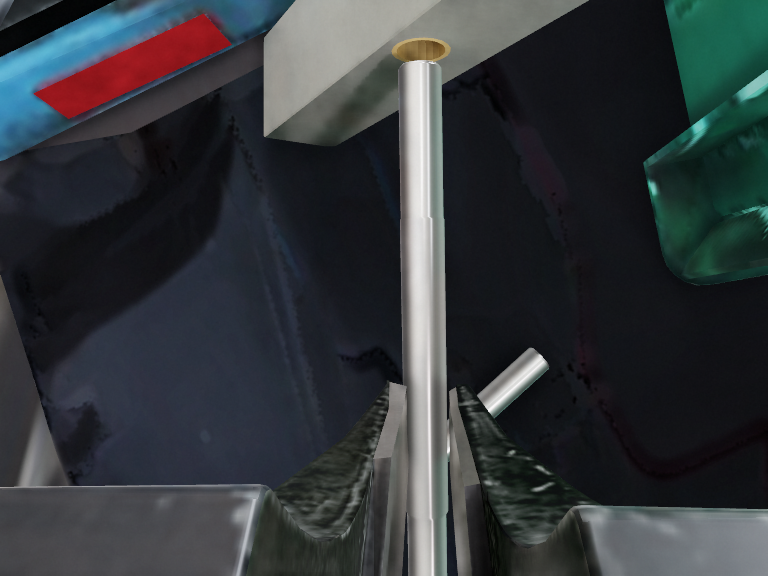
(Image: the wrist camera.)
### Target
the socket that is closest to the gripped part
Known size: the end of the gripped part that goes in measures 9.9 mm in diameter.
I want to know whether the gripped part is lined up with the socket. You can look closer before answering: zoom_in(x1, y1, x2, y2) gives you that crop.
zoom_in(300, 0, 560, 260)
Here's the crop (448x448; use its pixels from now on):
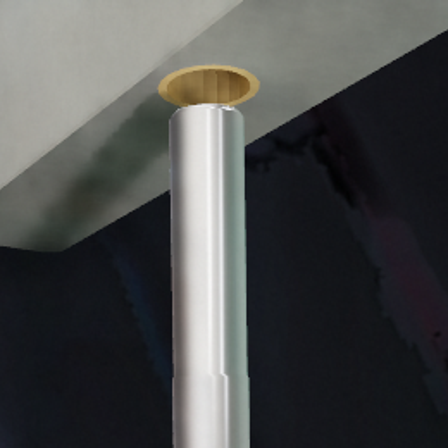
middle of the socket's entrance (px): (208, 88)
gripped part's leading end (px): (206, 112)
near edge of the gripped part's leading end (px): (206, 101)
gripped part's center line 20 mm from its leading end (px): (208, 264)
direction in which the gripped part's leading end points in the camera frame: [-0.02, -1.00, -0.06]
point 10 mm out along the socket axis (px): (209, 159)
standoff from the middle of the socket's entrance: 4.9 mm
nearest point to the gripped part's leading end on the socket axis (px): (209, 123)
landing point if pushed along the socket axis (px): (205, 77)
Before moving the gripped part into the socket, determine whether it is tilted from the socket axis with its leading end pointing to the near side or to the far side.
near side
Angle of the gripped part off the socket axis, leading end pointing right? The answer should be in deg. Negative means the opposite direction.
0
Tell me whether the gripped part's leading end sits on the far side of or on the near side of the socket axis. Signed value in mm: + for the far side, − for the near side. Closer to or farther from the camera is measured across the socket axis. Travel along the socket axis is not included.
-3.4
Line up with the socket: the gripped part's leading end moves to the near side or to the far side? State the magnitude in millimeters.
3.4 mm to the far side
